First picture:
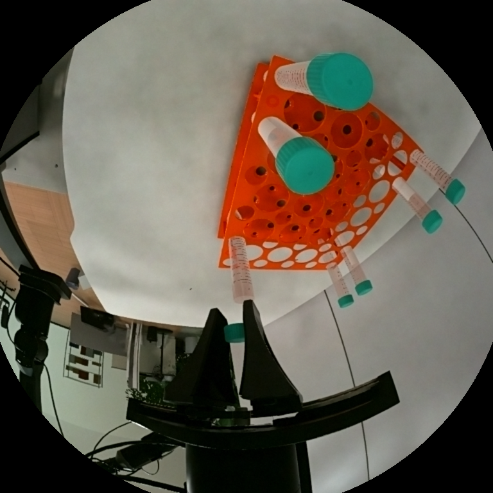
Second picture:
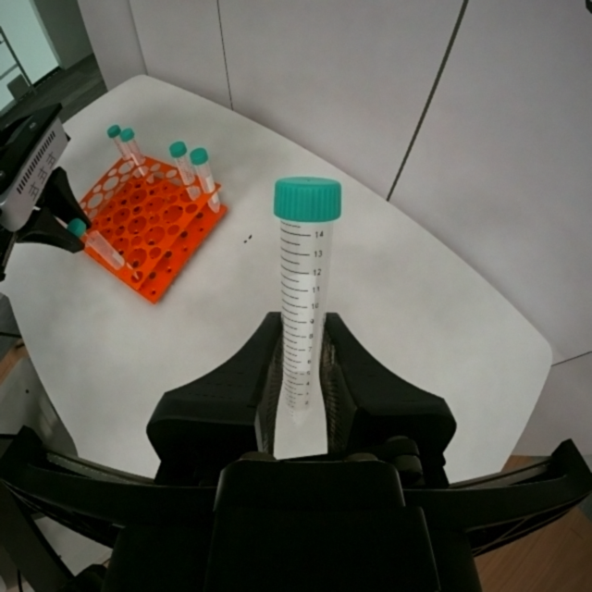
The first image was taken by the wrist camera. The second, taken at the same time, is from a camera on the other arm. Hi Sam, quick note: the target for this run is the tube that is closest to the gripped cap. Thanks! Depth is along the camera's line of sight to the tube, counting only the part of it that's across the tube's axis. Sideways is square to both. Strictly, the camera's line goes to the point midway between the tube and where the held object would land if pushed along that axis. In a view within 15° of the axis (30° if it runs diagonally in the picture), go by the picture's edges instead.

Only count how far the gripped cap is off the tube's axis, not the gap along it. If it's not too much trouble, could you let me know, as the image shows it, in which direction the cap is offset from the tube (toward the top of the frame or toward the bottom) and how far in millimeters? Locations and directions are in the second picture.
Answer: Toward the bottom of the frame, 6.7 mm
